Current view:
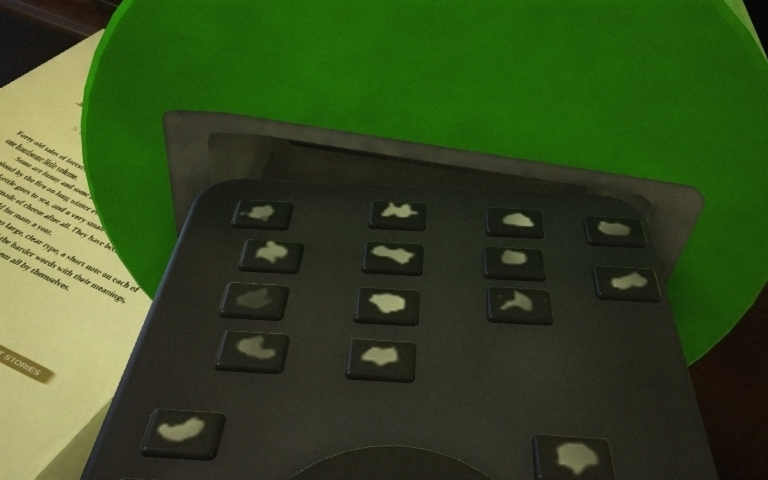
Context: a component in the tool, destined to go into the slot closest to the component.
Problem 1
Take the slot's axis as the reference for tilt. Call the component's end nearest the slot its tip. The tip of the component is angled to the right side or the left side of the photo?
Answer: It is angled to the left side.

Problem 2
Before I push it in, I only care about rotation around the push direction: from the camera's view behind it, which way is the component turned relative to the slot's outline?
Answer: Counterclockwise

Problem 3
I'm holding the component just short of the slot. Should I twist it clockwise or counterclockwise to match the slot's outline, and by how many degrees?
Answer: Clockwise, 5.1 degrees.
